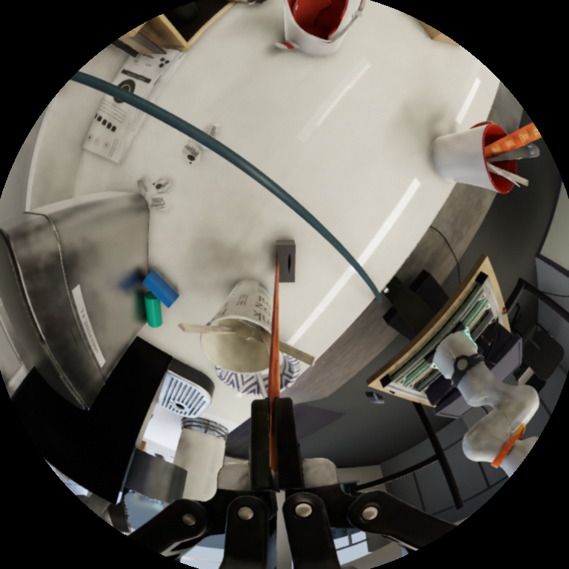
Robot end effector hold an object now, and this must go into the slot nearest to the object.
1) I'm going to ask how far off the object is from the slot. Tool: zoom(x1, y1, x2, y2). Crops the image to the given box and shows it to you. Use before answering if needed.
zoom(220, 230, 320, 330)
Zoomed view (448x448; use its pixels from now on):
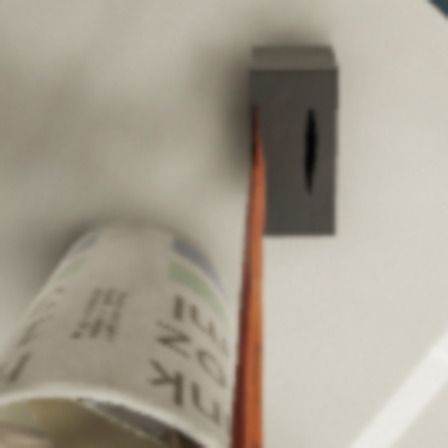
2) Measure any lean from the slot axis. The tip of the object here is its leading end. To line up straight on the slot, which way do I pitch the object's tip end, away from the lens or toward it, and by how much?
Toward the lens, 2°
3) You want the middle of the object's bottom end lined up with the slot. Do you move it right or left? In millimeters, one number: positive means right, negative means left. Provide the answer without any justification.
15.0
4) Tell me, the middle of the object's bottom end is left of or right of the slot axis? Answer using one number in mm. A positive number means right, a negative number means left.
-15.0
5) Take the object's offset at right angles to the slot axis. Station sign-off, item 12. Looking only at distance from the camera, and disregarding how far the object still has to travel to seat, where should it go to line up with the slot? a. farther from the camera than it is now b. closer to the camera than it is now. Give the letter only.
a
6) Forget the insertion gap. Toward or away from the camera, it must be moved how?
Away from the camera
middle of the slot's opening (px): [311, 153]
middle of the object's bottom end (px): [257, 148]
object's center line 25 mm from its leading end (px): [256, 179]
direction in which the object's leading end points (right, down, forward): [-0.02, -0.42, 0.91]
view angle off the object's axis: 19°
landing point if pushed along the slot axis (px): [257, 146]
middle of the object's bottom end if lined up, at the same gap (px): [311, 155]
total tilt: 2°
